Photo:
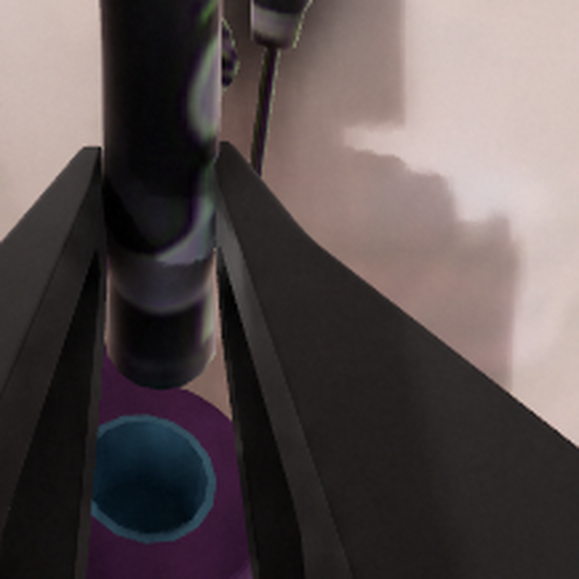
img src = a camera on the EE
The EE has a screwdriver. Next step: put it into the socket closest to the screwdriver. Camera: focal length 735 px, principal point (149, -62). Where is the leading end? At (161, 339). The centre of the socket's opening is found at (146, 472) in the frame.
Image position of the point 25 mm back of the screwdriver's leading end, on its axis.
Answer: (160, 232)
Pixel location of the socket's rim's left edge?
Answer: (85, 460)
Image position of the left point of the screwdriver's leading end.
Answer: (107, 332)
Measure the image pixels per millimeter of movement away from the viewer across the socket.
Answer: 5.6
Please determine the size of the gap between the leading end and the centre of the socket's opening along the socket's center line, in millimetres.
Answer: 16.9 mm
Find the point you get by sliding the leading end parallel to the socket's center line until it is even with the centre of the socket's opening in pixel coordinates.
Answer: (149, 426)
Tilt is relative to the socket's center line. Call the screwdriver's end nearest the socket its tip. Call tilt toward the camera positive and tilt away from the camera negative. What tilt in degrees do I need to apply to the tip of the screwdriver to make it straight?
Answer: +17°
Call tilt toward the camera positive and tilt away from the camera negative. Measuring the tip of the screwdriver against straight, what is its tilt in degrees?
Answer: -17°
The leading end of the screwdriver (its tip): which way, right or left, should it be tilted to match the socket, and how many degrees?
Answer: Left, 5°
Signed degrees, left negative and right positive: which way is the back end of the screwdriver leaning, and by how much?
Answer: -5°
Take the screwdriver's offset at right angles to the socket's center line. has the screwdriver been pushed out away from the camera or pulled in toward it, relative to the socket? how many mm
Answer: pushed out away from the camera, 8.9 mm
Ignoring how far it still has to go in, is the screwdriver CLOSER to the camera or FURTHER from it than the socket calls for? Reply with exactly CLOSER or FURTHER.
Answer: FURTHER
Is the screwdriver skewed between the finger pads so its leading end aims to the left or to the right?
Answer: Left
